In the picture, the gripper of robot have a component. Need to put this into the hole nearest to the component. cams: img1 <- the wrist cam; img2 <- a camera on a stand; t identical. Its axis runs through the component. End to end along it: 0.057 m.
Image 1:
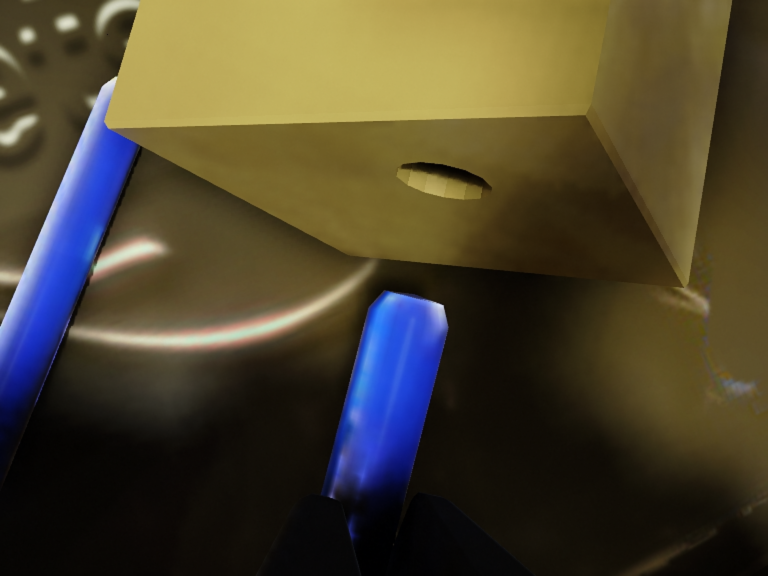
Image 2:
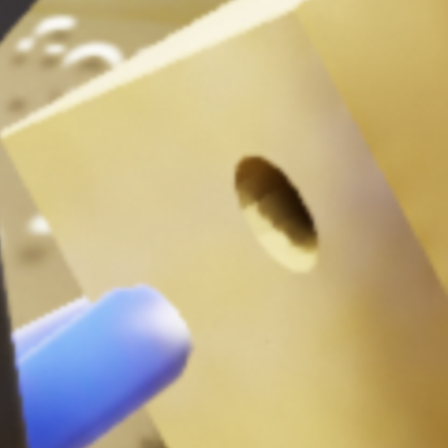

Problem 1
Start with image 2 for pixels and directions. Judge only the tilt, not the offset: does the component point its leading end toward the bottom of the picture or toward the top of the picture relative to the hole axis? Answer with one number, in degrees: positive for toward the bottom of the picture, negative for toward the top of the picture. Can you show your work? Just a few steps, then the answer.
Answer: Leading end at (168, 317)
10 mm back along its center line: (47, 409)
If it were straight, that would be at (43, 390)
The difference has a component of 18.3 px toward the bottom of the picture
At about 16.3 px/mm, that's 18.3 / 16.3 = 1.1 mm
Its tail end leans asin(1.1 / 10) = 6° that way, so its leading end points toward the top of the picture
=> -6
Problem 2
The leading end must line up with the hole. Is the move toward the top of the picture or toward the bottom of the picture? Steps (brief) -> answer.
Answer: Leading end at (168, 317), hole at (276, 213)
Gap along the axis ≈ 9.2 mm
Pushed straight in, it lands at (282, 250)
Its miss has a component of 35.0 px toward the bottom of the picture
Scale that way ≈ 16.08 px/mm
Offset = 35.0 / 16.08 = 2.2 mm
=> up
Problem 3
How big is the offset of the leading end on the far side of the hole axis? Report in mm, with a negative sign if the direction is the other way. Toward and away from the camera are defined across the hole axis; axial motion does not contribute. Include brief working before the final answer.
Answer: Image 2: leading end at (168, 317), hole at (276, 213)
Image 1: leading end at (414, 294), hole at (443, 181)
Let g be the gap along the axis, d the offset away from image 2's camera, and s the offset downward in image 2
s ≈ 2.2 mm
In image 2 it looks 9.0 mm out along the axis: 0.89 g + 0.47 d = 9.0
In image 1 it looks -0.3 mm across the axis (right is positive): -0.83 d + 0.56 s = -0.3
Solving: g = 9.1 mm, d = 1.8 mm
=> 1.8
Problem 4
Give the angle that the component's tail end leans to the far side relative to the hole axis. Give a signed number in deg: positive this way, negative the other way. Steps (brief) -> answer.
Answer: If it were straight, the component would be seen about 63° from end-on
It's seen about 70° from end-on
Its tail end leans 70 - 63 = 7° to the far side, so its leading end points to the near side
=> 7
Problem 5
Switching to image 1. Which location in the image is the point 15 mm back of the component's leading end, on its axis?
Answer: (371, 467)
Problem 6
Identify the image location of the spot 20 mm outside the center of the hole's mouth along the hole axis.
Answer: (390, 424)
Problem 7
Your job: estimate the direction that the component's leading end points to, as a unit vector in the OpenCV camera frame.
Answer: [0.24, -0.97, 0.00]
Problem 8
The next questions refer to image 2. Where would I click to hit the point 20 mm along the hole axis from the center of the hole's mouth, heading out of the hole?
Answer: (26, 359)
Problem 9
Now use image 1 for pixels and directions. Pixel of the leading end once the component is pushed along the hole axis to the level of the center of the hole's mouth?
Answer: (437, 191)
